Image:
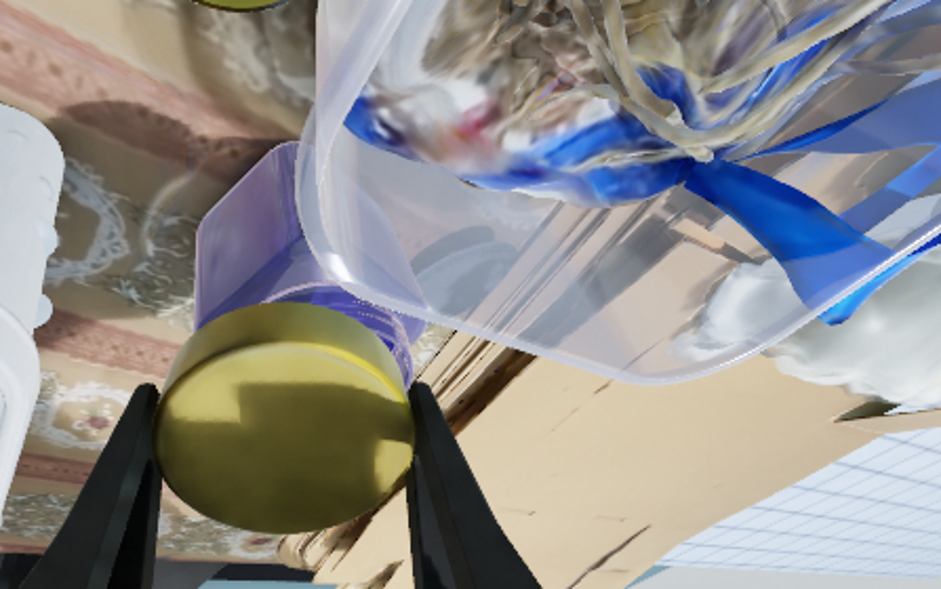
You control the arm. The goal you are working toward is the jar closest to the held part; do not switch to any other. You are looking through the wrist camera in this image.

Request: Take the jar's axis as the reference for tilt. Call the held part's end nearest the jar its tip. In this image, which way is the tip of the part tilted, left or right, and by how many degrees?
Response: Right, 5 degrees
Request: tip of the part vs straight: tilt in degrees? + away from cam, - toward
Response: +14°
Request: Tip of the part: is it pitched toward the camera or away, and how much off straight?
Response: Away, 14°
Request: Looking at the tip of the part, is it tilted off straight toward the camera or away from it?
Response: Away
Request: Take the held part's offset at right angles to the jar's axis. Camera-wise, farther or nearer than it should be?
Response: Nearer
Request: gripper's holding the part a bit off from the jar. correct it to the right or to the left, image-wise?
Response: to the right
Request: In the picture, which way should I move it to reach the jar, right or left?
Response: right
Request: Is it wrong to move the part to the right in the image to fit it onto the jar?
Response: No
